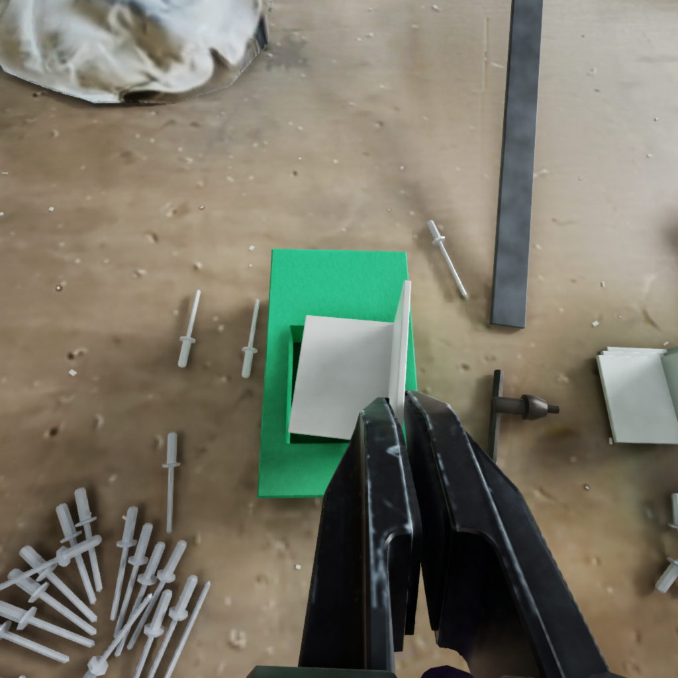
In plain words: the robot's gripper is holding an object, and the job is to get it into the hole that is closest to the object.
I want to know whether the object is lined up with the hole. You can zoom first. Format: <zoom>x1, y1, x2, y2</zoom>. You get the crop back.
<zoom>210, 250, 430, 470</zoom>
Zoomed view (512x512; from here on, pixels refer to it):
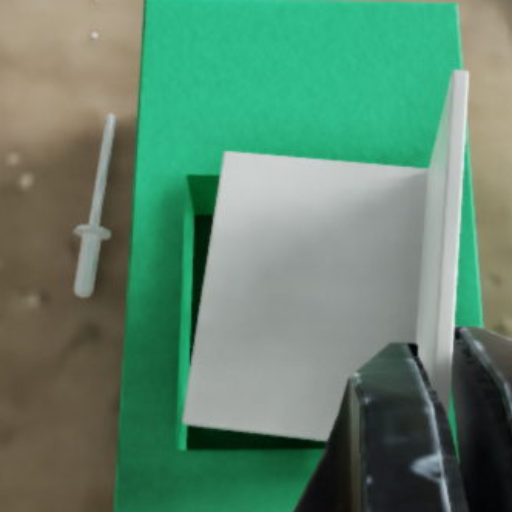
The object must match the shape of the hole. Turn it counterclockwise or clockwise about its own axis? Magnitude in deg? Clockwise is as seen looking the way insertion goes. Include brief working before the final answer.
Across its lower end, its midline runs from [205, 283] to [431, 305]
Matched to the hole, that would run from [204, 296] to [431, 292]
So it's rolled about 7° clockwise
=> counterclockwise, 7°
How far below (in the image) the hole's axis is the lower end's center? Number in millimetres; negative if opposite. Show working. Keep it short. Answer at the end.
Lower end at [317, 294], hole at [294, 305]
Gap along the axis ≈ 4.6 mm
Pushed straight in, it lands at [314, 301]
Its miss has a component of 4.5 px up in the image
Scale that way ≈ 6.36 px/mm
Offset = 4.5 / 6.36 = 0.7 mm
=> -0.7
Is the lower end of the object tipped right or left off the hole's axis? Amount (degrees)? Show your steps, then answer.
Lower end at [317, 294]
30 mm back along its center line: [307, 235]
If it were straight, that would be at [335, 235]
The difference has a component of 27.1 px left
At about 8.59 px/mm, that's 27.1 / 8.59 = 3.2 mm
Its upper end leans asin(3.2 / 30) = 6° that way, so its lower end points right
=> right, 6°
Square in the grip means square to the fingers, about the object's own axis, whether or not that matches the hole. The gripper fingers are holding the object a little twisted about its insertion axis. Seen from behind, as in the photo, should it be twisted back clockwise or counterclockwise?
Counterclockwise
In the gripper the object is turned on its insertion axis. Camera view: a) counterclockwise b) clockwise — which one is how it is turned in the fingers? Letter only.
b
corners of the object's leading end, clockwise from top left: [225, 155], [440, 173], [421, 452], [183, 425]
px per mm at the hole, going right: 6.5
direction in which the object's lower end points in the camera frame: [0.05, 0.32, 0.94]
